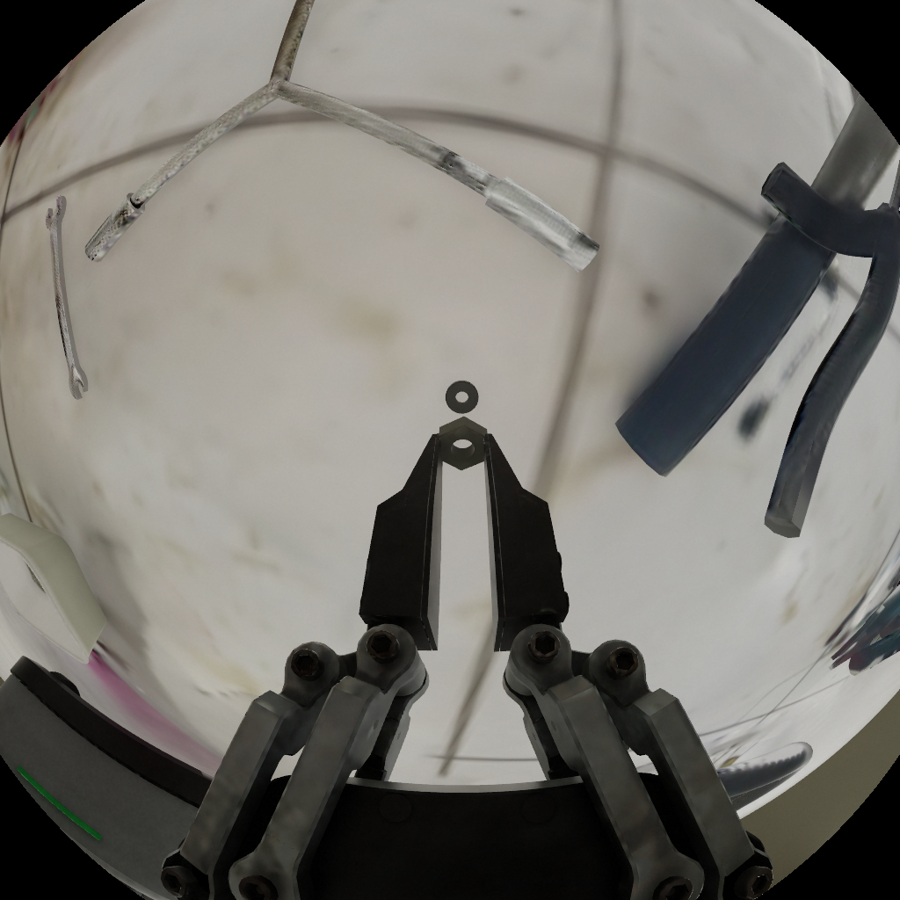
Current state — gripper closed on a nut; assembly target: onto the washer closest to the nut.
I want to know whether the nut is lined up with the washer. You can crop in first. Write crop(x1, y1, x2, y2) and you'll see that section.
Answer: crop(400, 350, 520, 470)
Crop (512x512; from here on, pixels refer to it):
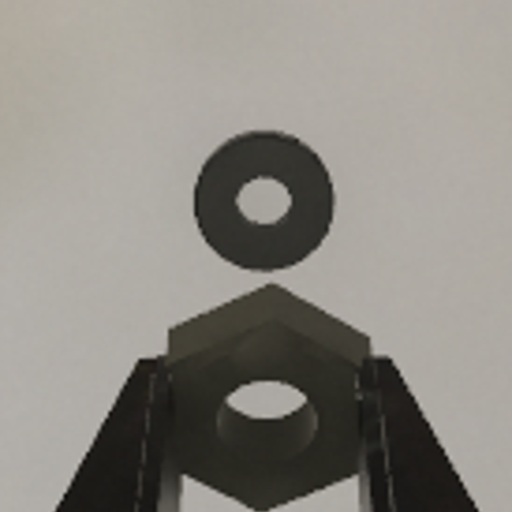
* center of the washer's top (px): (263, 204)
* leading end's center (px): (266, 375)
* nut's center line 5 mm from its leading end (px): (266, 414)
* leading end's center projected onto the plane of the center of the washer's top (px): (263, 252)
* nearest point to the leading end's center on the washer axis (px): (266, 313)
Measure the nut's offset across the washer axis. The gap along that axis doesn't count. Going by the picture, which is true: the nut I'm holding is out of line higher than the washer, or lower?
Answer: lower
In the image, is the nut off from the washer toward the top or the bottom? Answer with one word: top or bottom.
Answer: bottom
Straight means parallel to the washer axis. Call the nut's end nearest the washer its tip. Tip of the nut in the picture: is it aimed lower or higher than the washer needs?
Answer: higher
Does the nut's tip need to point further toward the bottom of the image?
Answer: Yes
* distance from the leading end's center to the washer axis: 4.5 mm
